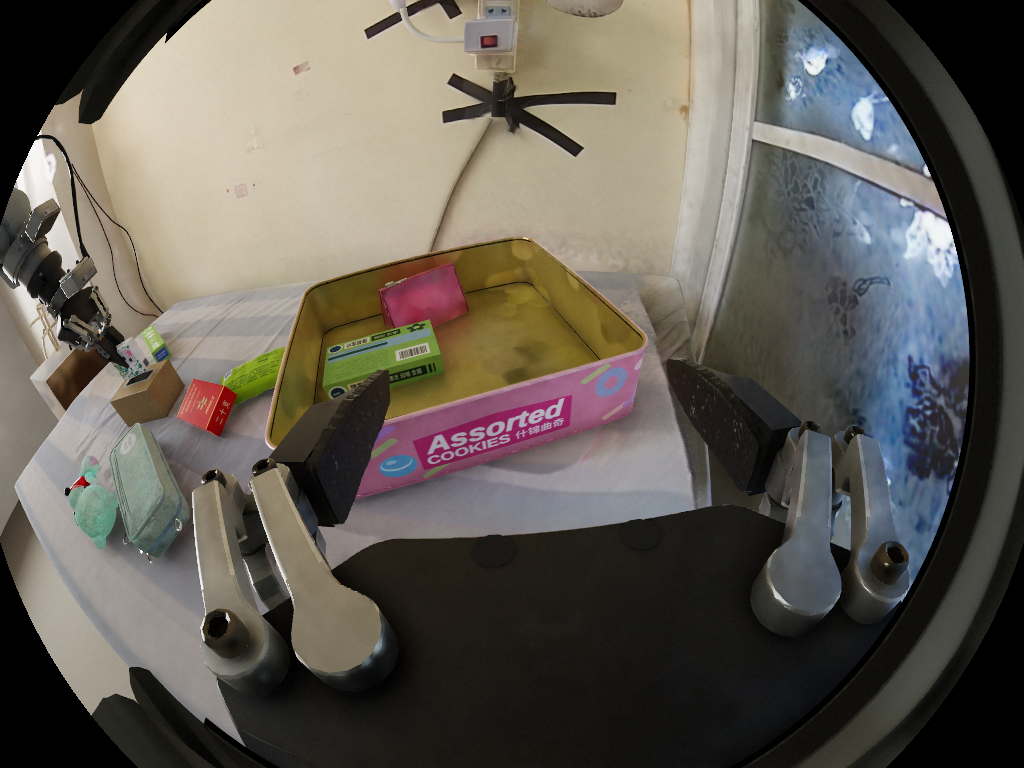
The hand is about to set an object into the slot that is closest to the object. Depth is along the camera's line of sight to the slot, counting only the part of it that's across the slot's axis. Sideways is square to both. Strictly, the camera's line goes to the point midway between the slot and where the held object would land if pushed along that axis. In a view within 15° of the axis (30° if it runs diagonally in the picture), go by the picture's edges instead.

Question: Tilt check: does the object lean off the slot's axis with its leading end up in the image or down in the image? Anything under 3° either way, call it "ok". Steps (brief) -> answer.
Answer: Leading end at (138, 372)
50 mm back along its center line: (118, 346)
If it were straight, that would be at (120, 344)
The difference has a component of 2.9 px down in the image
At about 0.68 px/mm, that's 2.9 / 0.68 = 4.3 mm
Its back end leans asin(4.3 / 50) = 5° that way, so its leading end points up in the image
Answer: Up

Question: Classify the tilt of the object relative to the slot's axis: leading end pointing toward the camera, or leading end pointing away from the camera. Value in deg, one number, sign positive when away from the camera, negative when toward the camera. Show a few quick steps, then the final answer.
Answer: If it were straight, the object would be seen about 74° from end-on
It's seen about 72° from end-on
Its back end leans 74 - 72 = 2° toward the camera, so its leading end points away from the camera
Answer: 2
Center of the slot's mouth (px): (139, 377)
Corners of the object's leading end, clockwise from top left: (129, 373), (151, 363), (147, 371), (125, 382)
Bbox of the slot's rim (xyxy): [125, 369, 153, 386]
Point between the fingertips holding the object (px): (132, 364)
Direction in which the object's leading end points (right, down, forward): [0.06, 0.68, 0.73]
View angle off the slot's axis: 73°
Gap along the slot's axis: 8.1 mm
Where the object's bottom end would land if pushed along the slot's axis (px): (140, 377)
